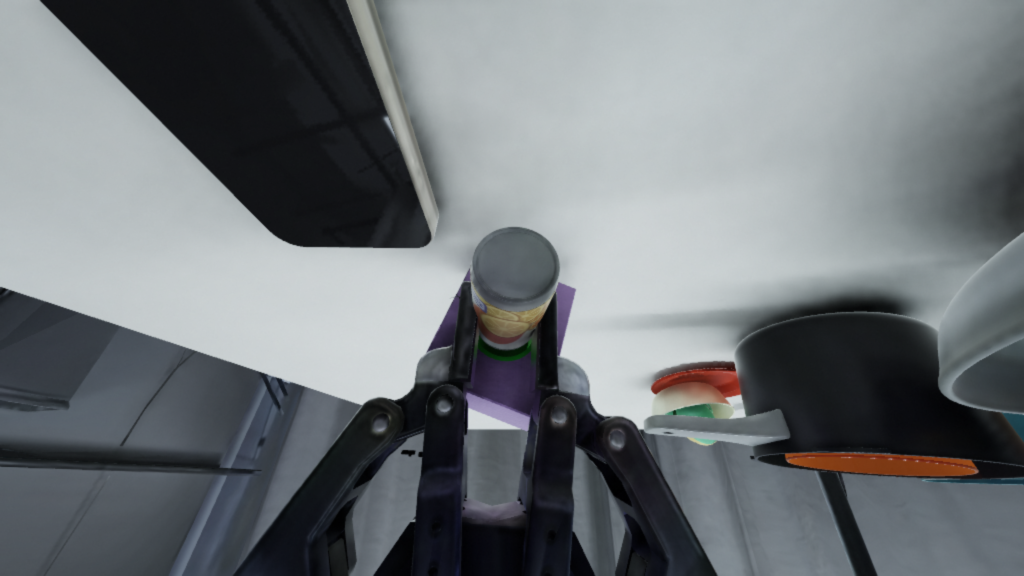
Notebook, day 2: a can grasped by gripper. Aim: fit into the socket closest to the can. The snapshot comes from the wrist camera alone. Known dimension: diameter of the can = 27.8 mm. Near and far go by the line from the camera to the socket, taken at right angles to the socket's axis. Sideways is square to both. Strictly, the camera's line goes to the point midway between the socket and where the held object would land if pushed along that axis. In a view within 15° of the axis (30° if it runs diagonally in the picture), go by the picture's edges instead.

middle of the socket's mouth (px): (504, 326)
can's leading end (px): (505, 320)
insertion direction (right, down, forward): [-0.22, 0.51, 0.83]
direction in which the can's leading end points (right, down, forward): [-0.08, 0.44, 0.90]
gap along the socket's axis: 6.4 mm
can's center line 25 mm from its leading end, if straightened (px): (519, 292)
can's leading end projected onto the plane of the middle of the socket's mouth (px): (502, 326)

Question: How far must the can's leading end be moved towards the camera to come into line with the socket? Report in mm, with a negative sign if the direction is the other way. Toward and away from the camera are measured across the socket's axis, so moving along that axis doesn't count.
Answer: -0.4

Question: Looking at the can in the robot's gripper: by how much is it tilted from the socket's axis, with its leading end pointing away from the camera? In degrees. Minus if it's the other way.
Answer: 8

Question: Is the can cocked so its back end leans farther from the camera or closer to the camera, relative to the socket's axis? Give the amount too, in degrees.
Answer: 8 deg closer

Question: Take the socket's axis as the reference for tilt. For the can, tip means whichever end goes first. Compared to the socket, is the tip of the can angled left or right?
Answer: Right.

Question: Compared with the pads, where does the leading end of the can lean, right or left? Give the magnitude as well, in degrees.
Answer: 0 deg
